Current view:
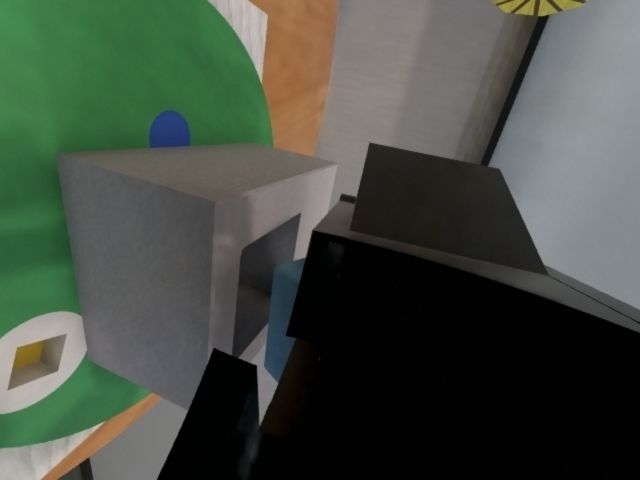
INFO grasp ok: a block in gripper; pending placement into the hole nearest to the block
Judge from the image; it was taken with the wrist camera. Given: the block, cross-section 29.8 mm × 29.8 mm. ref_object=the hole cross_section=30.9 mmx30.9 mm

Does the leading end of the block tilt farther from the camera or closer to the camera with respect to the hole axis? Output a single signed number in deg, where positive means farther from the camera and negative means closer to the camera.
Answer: 22
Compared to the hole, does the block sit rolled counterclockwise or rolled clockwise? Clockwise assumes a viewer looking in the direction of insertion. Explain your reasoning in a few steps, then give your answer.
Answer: Across its leading end, its midline runs from [305, 341] to [322, 249]
Matched to the hole, that would run from [303, 342] to [325, 248]
So it's rolled about 3° counterclockwise
Answer: counterclockwise
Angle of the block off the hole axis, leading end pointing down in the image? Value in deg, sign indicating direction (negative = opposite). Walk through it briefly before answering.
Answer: Leading end at [313, 299]
10 mm back along its center line: [341, 321]
If it were straight, that would be at [349, 312]
The difference has a component of 10.7 px down in the image
At about 4.11 px/mm, that's 10.7 / 4.11 = 2.6 mm
Its rear end leans asin(2.6 / 10) = 15° that way, so its leading end points up in the image
Answer: -15
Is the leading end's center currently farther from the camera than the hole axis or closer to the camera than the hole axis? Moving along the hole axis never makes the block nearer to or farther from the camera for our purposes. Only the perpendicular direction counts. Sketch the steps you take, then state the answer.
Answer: Leading end at [313, 299], hole at [269, 281]
Gap along the axis ≈ 11.7 mm
Pushed straight in, it lands at [273, 284]
Its miss has a component of 5.1 px farther from the camera
Scale that way ≈ 1.26 px/mm
Offset = 5.1 / 1.26 = 4.0 mm
Answer: farther
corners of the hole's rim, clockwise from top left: [241, 249], [301, 211], [286, 300], [230, 367]
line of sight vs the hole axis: 70°
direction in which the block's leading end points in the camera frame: [-0.69, -0.41, 0.60]
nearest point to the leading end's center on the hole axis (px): [311, 296]
